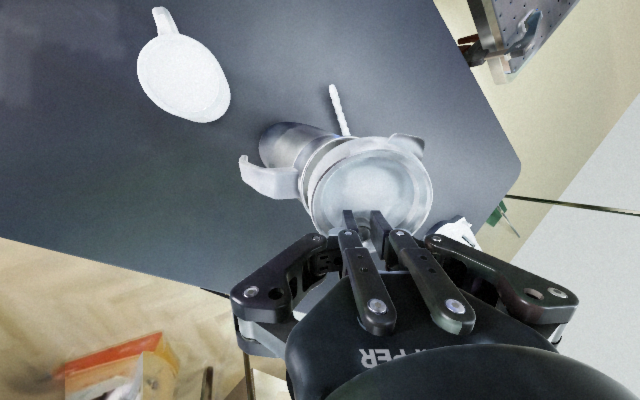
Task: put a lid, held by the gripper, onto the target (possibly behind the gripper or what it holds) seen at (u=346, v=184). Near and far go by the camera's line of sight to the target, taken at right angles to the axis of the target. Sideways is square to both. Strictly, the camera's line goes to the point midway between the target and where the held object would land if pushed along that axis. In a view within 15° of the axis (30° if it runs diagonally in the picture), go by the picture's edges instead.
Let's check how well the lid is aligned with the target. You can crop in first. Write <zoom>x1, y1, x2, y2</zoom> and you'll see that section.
<zoom>230, 60, 450, 280</zoom>
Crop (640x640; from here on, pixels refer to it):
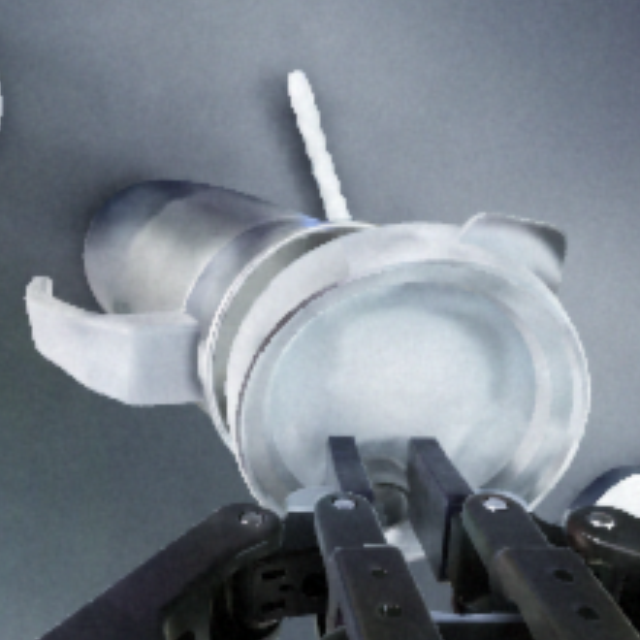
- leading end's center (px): [394, 391]
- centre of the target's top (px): [338, 362]
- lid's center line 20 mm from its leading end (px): [408, 428]
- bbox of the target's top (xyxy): [207, 220, 452, 487]
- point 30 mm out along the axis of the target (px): [392, 393]
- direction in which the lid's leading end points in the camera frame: [0.01, -0.49, 0.87]
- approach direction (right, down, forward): [-0.37, -0.33, 0.87]
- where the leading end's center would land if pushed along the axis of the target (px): [357, 370]
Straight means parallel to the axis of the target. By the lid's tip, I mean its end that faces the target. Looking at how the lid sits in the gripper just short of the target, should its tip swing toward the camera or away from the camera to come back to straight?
Its tip should swing 14° toward the camera.
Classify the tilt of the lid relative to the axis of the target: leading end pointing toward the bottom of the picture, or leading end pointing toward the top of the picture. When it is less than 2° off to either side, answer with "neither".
up
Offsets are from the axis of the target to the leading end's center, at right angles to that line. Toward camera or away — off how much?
7.8 mm away from the camera.
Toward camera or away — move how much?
7.8 mm toward the camera.
